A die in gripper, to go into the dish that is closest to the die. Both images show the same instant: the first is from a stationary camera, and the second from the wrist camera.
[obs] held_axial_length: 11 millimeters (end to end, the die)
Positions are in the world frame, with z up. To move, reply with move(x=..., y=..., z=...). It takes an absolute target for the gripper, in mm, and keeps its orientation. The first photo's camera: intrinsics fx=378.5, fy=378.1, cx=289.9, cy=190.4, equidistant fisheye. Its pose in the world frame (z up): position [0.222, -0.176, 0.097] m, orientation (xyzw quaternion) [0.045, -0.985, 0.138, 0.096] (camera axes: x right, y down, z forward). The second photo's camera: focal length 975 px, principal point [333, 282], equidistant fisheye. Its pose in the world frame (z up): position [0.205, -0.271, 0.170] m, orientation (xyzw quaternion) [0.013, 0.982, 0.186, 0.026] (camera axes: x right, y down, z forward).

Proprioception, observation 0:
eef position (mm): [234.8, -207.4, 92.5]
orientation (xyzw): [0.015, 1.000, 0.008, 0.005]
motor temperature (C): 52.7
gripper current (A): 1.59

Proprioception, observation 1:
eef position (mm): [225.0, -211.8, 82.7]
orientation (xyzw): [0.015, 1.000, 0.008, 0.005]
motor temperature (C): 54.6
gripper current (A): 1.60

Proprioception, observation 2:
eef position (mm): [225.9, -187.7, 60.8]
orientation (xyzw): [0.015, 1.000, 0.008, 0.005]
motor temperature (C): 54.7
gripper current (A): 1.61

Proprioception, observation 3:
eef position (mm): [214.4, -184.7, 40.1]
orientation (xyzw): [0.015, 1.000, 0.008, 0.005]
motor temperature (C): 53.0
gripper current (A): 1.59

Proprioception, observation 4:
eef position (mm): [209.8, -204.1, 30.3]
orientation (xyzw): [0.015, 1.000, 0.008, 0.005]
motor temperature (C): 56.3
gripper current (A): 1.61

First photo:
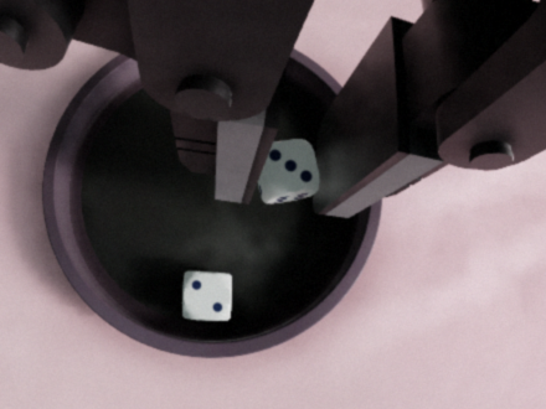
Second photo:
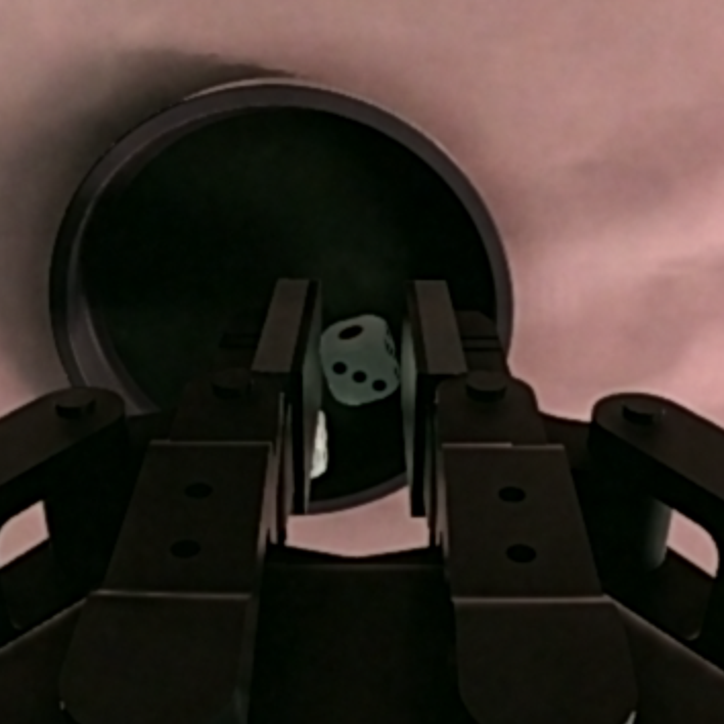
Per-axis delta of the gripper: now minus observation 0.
[-25.0, 3.3, -62.2]

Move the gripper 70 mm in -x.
move(x=139.8, y=-204.1, z=30.3)

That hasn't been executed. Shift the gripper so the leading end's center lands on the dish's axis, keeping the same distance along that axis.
move(x=224.8, y=-205.8, z=30.3)
